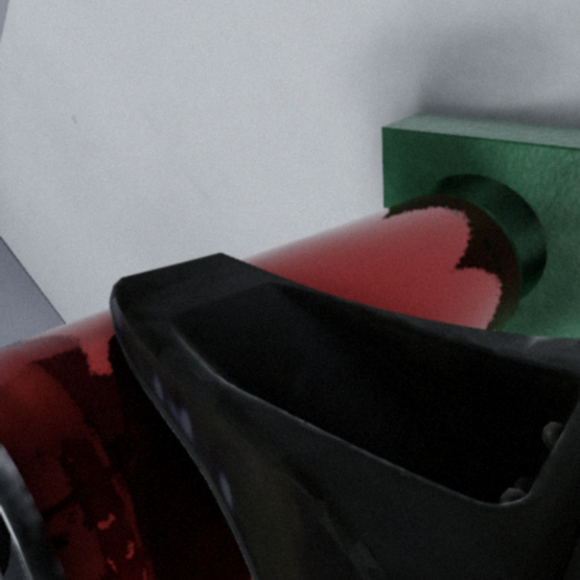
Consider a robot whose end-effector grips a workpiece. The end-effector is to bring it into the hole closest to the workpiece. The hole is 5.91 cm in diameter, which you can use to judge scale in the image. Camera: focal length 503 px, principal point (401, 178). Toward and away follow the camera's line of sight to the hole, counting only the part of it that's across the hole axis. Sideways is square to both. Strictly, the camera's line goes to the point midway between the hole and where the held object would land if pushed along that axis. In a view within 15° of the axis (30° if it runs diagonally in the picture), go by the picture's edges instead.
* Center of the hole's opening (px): (474, 242)
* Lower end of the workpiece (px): (454, 264)
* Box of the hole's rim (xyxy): [410, 174, 546, 307]
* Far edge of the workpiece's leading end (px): (416, 306)
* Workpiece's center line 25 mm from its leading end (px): (422, 286)
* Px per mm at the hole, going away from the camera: 2.1
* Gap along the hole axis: 20.6 mm
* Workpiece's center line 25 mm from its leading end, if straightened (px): (426, 296)
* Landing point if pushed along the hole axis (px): (473, 243)

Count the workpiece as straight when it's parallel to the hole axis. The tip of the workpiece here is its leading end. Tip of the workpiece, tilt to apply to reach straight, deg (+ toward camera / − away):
4°

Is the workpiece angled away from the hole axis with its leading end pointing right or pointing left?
Right

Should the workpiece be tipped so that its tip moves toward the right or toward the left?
Its tip should move toward the left.
